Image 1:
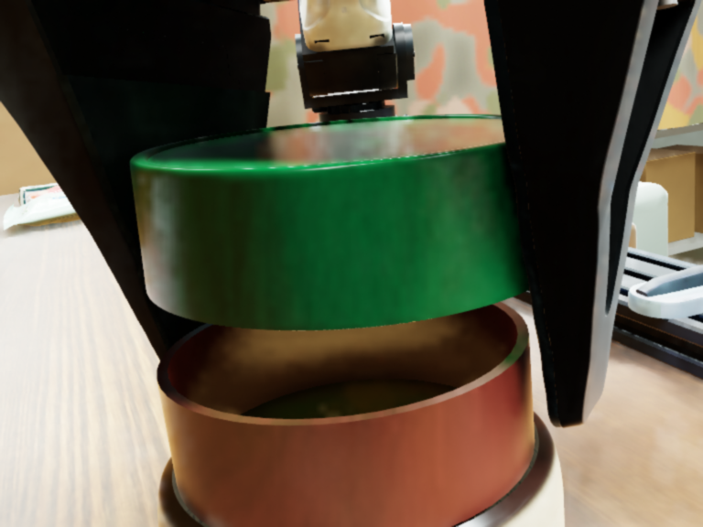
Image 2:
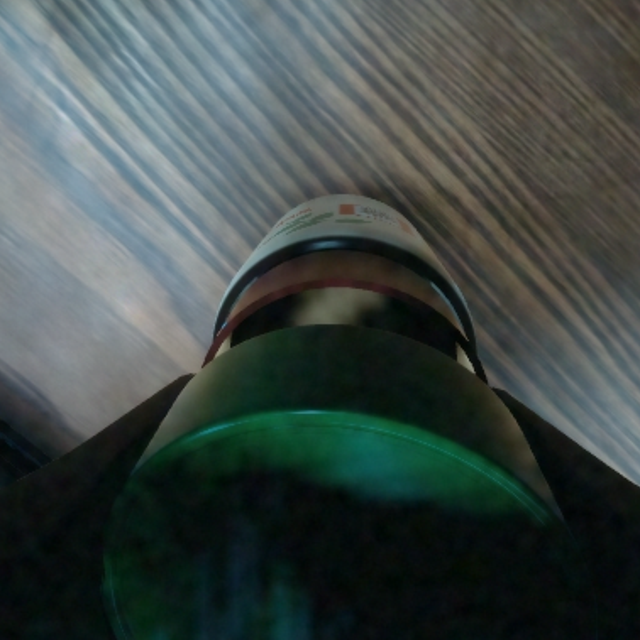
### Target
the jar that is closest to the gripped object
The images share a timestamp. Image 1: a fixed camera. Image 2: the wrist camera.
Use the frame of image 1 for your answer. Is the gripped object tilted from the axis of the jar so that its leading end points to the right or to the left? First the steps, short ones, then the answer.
Leading end at (353, 259)
20 mm back along its center line: (343, 138)
If it were straight, that would be at (339, 139)
The difference has a component of 3.5 px to the right
At about 6.27 px/mm, that's 3.5 / 6.27 = 0.6 mm
Its tail end leans asin(0.6 / 20) = 2° that way, so its leading end points to the left
So: Left

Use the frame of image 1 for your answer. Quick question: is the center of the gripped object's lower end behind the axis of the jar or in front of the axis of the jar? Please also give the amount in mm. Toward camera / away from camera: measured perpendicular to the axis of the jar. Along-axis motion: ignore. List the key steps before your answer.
Image 1: leading end at (353, 259), jar at (342, 338)
Image 2: leading end at (338, 493), jar at (339, 416)
Let g be the gap along the axis, d the offset away from image 1's camera, and s the offset to the right in image 1
s ≈ 3.3 mm
In image 1 it looks 12.7 mm out along the axis: 0.94 g + 0.35 d - 0.01 s = 12.7
In image 2 it looks 12.7 mm out along the axis: 0.61 g + 0.7 d + 0.36 s = 12.7
Solving: g = 11.0 mm, d = 6.9 mm
So: Behind, 6.9 mm

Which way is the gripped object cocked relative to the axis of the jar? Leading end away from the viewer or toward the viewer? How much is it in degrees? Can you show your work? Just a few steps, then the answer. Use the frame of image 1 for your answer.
If it were straight, the gripped object would be seen about 75° from end-on
It's seen about 75° from end-on
Its tail end leans 75 - 75 = 0°
So: 0°
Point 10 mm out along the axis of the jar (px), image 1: (335, 279)
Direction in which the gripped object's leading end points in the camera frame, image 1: [0.08, 0.96, 0.26]
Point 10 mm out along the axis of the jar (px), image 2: (338, 454)
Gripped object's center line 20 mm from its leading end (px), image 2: (330, 619)
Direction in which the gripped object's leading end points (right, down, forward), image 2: [0.12, -0.26, 0.96]
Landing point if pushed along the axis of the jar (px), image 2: (339, 447)
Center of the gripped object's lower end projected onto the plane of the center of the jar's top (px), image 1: (360, 322)
